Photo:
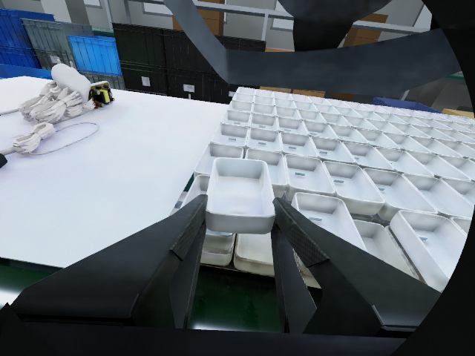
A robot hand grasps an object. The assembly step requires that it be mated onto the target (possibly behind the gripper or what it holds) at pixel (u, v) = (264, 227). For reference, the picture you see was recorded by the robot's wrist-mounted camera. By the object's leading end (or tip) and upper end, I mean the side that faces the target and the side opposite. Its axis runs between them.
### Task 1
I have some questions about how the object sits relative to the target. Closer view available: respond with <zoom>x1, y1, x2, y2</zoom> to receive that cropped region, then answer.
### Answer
<zoom>140, 140, 340, 340</zoom>
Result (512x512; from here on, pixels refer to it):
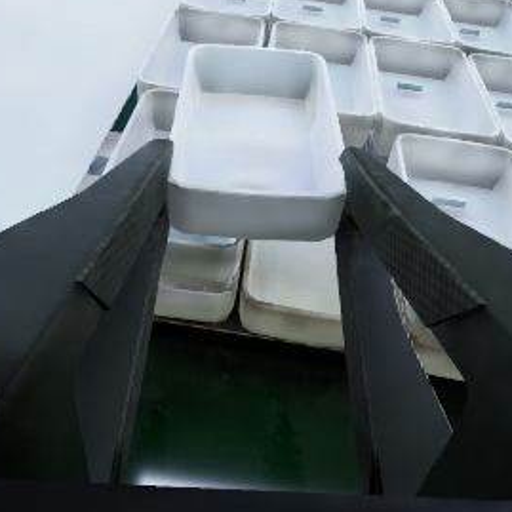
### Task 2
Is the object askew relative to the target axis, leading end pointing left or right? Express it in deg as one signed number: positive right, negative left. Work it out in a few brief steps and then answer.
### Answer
Leading end at (251, 160)
10 mm back along its center line: (255, 130)
If it were straight, that would be at (255, 130)
The difference has a component of 0.9 px left
At about 3.95 px/mm, that's 0.9 / 3.95 = 0.2 mm
Its upper end leans asin(0.2 / 10) = 1° that way, so its leading end points right
=> 1
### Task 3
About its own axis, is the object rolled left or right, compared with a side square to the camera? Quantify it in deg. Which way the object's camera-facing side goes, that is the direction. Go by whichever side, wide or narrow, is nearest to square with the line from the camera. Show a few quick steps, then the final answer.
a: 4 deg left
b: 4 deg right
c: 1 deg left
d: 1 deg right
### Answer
Across its leading end, its midline runs from (186, 155) to (316, 164)
Square to the camera, that would run from (187, 152) to (316, 167)
So it's rolled about 4° right
=> b
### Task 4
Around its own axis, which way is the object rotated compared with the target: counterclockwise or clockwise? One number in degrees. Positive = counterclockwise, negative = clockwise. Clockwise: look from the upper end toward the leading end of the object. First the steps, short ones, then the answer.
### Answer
Across its leading end, its midline runs from (186, 155) to (316, 164)
Matched to the target, that would run from (187, 151) to (316, 169)
So it's rolled about 6° counterclockwise
=> 6
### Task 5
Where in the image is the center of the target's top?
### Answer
(318, 222)
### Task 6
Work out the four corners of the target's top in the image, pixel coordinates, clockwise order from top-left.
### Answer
(260, 146), (376, 163), (398, 330), (237, 304)
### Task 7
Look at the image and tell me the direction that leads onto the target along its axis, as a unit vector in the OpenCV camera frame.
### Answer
[-0.10, 0.81, 0.58]
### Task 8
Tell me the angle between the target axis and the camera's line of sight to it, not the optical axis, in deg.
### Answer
43 deg
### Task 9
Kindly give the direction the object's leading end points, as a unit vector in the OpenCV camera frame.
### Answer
[-0.08, 0.82, 0.57]
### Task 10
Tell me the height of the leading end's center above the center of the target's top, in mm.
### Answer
22.5 mm
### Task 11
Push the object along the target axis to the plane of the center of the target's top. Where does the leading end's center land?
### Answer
(243, 217)
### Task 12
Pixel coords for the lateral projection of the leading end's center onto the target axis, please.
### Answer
(333, 166)
